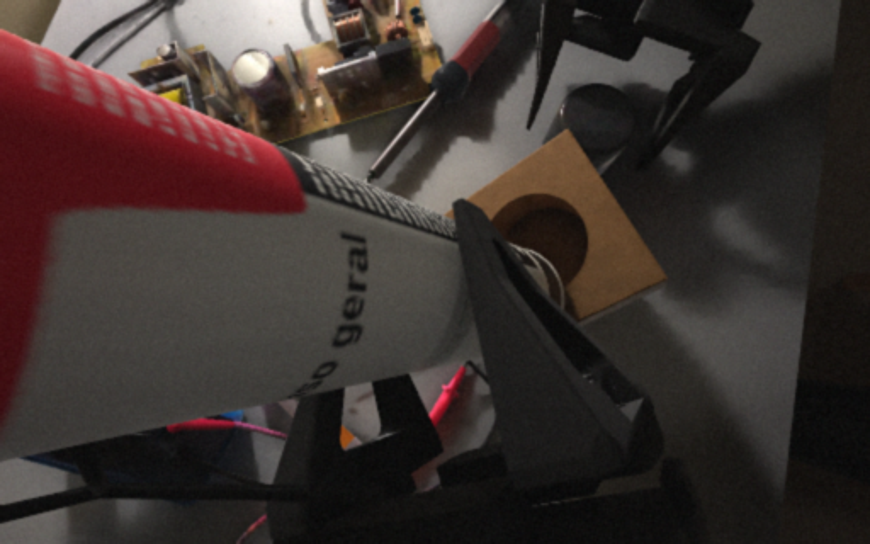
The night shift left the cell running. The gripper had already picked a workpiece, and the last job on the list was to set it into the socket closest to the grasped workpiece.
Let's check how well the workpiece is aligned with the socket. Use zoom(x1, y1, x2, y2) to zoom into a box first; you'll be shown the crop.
zoom(250, 4, 790, 544)
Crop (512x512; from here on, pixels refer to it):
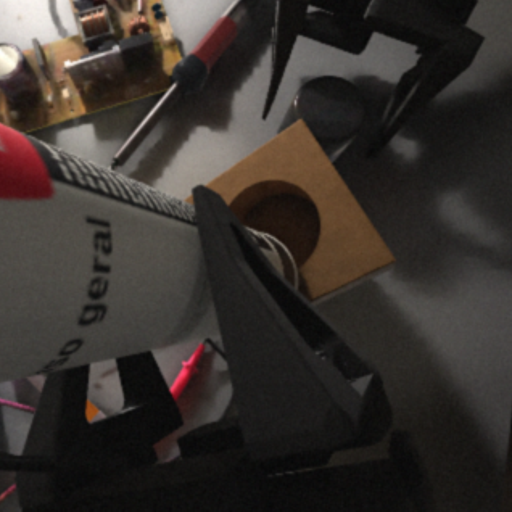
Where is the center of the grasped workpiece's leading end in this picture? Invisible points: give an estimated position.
(249, 279)
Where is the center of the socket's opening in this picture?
(267, 228)
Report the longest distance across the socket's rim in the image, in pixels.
101 px
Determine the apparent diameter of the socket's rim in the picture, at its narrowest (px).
95 px
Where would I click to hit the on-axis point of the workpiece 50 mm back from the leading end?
(208, 275)
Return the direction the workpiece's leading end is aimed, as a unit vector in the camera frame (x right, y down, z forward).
[0.53, 0.09, 0.84]
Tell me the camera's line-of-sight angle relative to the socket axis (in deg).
18°
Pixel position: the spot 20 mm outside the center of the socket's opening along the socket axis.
(257, 222)
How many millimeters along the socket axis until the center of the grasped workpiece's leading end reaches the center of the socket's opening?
Can't tell exactly at this size: roughly 0 to 16 mm. A closer look would settle it.
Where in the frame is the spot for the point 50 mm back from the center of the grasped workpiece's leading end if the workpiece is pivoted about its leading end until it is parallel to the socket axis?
(214, 275)
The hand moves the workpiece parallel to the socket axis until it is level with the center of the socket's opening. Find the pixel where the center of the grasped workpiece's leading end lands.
(251, 280)
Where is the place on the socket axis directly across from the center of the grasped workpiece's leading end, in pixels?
(266, 227)
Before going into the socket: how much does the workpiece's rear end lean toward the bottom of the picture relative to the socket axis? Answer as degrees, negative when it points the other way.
1
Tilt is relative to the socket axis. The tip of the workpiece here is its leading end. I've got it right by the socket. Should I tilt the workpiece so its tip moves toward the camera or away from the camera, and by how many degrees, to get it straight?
Tip away from the camera, 3°
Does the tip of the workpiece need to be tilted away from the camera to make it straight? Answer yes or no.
yes
